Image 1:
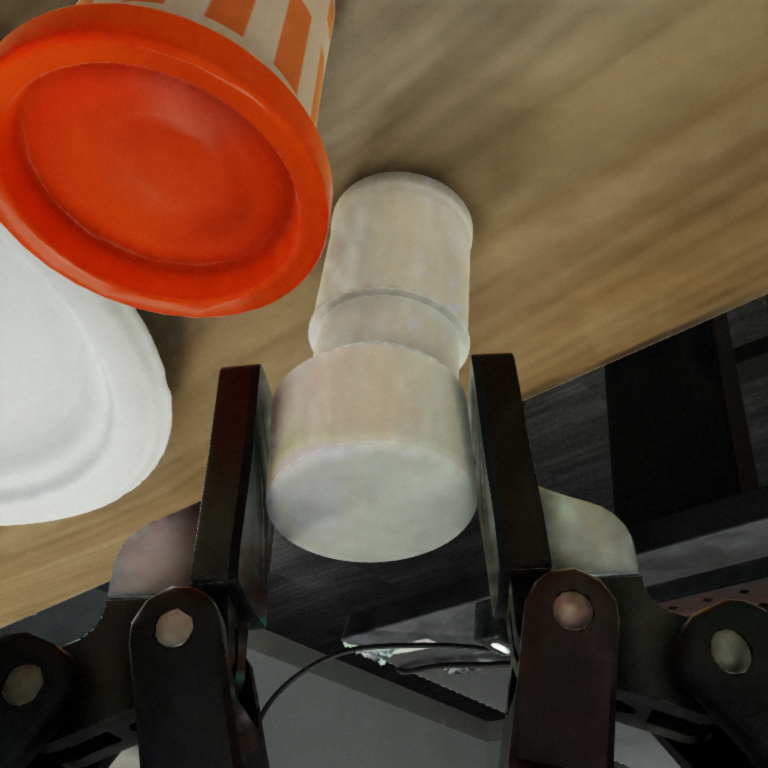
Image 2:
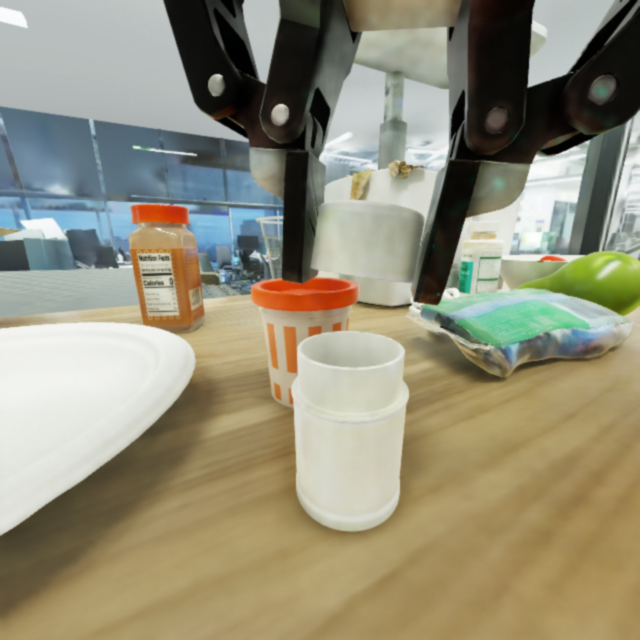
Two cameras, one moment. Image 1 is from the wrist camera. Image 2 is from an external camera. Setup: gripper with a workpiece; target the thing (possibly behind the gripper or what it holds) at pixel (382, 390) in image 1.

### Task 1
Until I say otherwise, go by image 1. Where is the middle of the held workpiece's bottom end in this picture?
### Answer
(369, 412)
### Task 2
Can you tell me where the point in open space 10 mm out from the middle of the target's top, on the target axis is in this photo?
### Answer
(377, 432)
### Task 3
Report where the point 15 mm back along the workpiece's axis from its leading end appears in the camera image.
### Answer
(371, 486)
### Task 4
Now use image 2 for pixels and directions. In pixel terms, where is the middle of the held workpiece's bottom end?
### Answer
(360, 275)
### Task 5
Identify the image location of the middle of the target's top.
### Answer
(349, 346)
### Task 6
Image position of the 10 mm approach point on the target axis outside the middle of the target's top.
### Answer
(350, 311)
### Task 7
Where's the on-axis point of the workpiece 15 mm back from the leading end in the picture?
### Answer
(368, 227)
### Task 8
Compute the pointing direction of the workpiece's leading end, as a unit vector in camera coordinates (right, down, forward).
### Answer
[-0.14, 0.97, 0.20]
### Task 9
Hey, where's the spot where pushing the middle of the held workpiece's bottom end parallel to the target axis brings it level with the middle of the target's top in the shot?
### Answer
(359, 328)
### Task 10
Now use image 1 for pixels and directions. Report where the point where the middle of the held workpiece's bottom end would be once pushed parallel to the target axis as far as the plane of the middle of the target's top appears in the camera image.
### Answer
(381, 331)
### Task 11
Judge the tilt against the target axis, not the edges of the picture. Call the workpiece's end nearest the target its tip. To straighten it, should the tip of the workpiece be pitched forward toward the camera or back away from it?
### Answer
The tip should be pitched forward toward the camera.
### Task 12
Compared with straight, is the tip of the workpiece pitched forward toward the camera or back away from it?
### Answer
The tip is pitched back away from the camera.
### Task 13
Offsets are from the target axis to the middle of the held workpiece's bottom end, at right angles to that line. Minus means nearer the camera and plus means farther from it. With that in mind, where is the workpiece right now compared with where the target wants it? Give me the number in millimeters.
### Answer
-18 mm
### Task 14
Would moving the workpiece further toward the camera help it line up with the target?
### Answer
No
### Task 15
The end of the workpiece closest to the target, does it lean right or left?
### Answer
It leans left.
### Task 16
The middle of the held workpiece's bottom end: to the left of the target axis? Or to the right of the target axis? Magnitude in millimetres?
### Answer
left, 2 mm
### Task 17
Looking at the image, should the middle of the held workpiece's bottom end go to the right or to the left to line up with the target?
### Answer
right
